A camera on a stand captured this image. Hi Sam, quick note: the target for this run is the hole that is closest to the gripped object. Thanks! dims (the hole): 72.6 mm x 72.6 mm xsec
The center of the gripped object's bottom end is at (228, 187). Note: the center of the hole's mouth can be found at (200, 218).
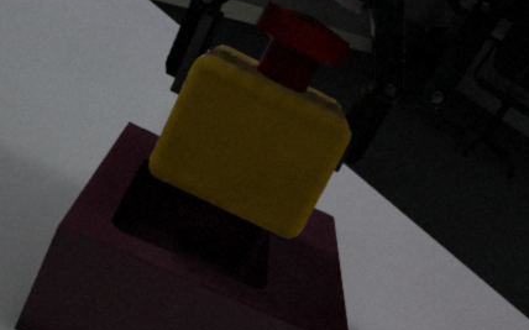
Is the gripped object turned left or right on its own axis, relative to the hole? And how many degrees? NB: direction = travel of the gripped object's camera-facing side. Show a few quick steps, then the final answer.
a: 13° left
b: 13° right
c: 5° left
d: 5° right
Across its bottom, its midline runs from (163, 156) to (291, 217)
Matched to the hole, that would run from (162, 158) to (291, 215)
So it's rolled about 5° left
Answer: c
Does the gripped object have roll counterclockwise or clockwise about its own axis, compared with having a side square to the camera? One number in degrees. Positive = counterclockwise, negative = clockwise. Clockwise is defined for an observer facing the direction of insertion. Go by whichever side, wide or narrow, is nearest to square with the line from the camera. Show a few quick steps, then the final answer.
Across its bottom, its midline runs from (163, 156) to (291, 217)
Square to the camera, that would run from (163, 155) to (291, 218)
So it's rolled about 2° counterclockwise
Answer: 2
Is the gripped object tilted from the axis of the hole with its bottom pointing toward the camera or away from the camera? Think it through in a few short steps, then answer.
If it were straight, the gripped object would be seen about 65° from end-on
It's seen about 72° from end-on
Its back end leans 72 - 65 = 7° away from the camera, so its bottom points toward the camera
Answer: Toward
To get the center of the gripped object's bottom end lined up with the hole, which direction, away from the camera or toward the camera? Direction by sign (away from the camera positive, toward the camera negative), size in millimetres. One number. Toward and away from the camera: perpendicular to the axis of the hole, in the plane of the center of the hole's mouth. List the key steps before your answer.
Bottom at (228, 187), hole at (200, 218)
Gap along the axis ≈ 21.5 mm
Pushed straight in, it lands at (208, 223)
Its miss has a component of 0.3 px toward the camera
Scale that way ≈ 1.03 px/mm
Offset = 0.3 / 1.03 = 0.3 mm
Answer: 0.3
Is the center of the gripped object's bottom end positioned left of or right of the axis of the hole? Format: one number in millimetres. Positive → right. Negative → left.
4.6
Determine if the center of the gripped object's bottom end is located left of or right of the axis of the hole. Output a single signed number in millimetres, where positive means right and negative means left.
4.6
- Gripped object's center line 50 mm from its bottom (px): (275, 90)
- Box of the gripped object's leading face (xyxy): [146, 140, 292, 243]
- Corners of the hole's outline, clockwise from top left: (145, 156), (271, 213), (266, 293), (107, 225)
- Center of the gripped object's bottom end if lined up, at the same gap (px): (219, 182)
